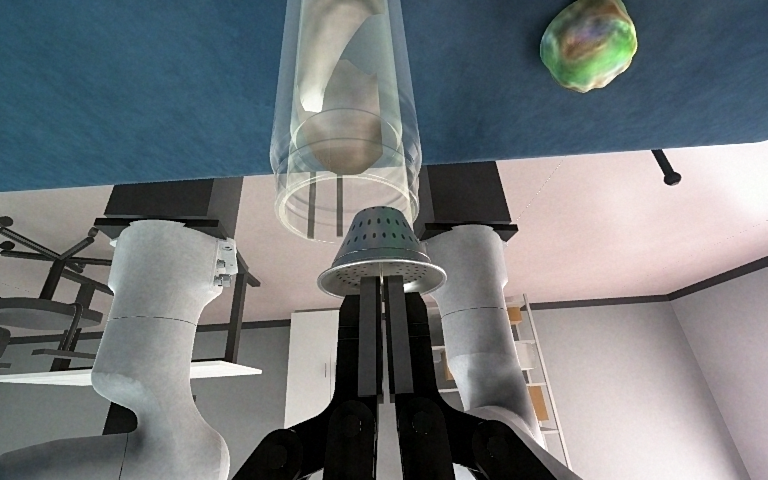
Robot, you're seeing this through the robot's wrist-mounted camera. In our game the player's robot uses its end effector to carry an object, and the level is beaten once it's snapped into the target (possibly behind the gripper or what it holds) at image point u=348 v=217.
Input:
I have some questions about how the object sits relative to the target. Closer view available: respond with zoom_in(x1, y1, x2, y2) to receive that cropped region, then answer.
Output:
zoom_in(260, 60, 570, 370)
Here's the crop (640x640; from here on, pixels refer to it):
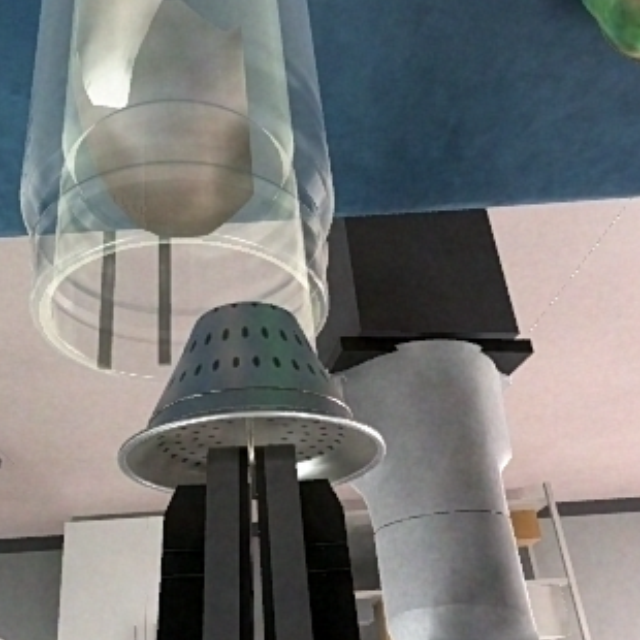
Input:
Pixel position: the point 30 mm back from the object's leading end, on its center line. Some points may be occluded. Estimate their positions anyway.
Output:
(253, 479)
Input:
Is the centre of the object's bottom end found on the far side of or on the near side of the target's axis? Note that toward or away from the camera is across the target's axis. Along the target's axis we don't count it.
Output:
Far side
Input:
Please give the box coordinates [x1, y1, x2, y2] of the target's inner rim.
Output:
[47, 246, 312, 379]
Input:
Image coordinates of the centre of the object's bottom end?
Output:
(246, 328)
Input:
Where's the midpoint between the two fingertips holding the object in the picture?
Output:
(254, 504)
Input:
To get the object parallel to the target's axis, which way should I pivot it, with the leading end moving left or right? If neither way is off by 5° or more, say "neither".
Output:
neither
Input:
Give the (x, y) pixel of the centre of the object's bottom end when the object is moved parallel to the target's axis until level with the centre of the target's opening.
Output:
(246, 327)
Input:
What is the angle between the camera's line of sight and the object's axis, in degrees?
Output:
61°
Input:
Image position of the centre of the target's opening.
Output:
(183, 324)
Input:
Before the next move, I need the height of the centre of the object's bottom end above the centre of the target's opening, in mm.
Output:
0.4 mm
